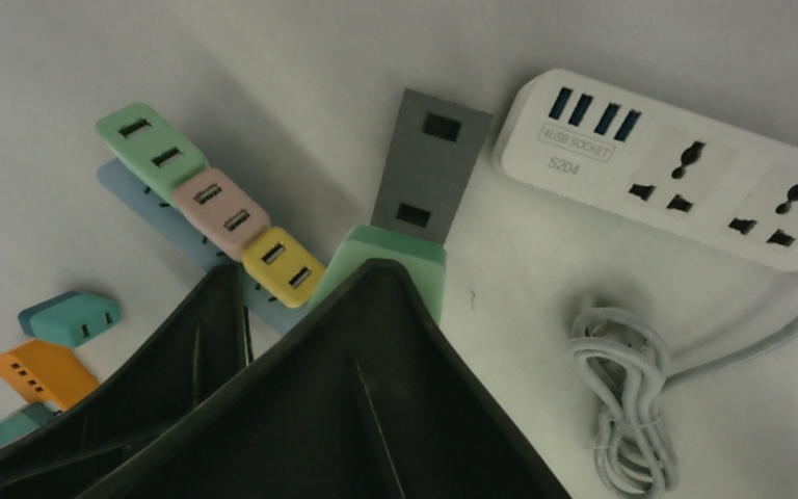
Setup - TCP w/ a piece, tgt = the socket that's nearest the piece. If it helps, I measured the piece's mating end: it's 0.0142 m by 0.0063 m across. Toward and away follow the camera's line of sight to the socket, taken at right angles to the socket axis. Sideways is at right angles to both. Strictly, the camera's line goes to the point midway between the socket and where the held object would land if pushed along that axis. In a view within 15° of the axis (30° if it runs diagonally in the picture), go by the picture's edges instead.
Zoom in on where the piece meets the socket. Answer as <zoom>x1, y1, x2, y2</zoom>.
<zoom>370, 170, 480, 280</zoom>
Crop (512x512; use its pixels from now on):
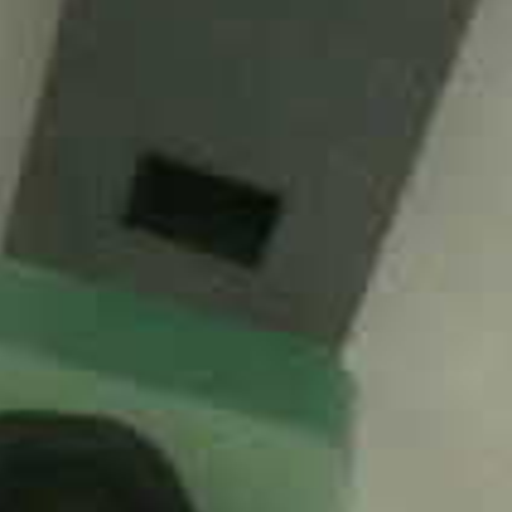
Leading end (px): (151, 309)
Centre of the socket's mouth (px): (199, 210)
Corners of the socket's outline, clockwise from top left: (139, 148), (284, 196), (258, 270), (117, 224)
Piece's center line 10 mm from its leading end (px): (132, 367)
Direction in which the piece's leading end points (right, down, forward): [0.19, -0.59, 0.79]
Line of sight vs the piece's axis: 35°
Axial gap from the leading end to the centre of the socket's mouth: 18.0 mm
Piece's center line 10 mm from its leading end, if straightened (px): (136, 344)
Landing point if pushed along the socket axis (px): (173, 258)
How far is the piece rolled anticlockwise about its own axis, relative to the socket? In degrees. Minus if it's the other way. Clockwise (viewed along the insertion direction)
3
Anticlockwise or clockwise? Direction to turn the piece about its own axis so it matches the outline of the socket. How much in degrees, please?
Clockwise, 3°
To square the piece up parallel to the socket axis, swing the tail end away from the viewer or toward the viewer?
Toward
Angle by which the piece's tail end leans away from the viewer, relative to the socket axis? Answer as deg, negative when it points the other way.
14
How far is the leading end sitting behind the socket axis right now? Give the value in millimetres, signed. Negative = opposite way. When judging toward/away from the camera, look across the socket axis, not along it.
6.5
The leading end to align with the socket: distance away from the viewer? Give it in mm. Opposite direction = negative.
-6.5
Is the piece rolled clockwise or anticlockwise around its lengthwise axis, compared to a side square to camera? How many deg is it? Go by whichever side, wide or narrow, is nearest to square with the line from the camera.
Anticlockwise, 4°
